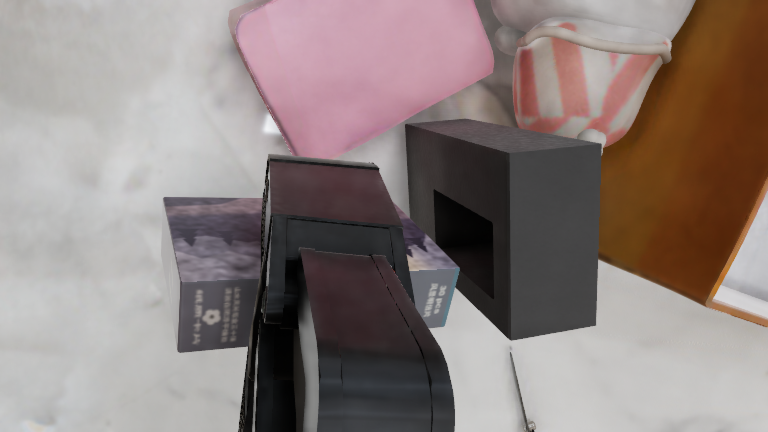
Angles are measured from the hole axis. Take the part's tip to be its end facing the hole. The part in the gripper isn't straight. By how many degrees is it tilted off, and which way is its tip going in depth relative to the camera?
14°, tip away from the camera
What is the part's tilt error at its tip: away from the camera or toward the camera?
The tip is off by 14° away from the camera.
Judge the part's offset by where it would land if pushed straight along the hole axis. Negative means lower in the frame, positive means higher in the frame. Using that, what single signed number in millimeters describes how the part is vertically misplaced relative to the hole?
-4.9 mm
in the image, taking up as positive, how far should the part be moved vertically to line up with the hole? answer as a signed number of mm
+4.9 mm
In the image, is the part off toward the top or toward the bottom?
Bottom
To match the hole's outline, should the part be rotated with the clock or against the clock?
against
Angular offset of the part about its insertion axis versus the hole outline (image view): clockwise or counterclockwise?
clockwise
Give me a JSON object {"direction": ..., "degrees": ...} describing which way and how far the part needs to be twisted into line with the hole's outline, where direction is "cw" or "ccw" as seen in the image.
{"direction": "ccw", "degrees": 13}
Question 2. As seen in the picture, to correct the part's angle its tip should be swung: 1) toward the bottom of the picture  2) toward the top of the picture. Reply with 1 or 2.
2
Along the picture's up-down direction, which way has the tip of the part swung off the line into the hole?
Downward
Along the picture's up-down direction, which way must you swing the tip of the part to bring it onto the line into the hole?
Upward
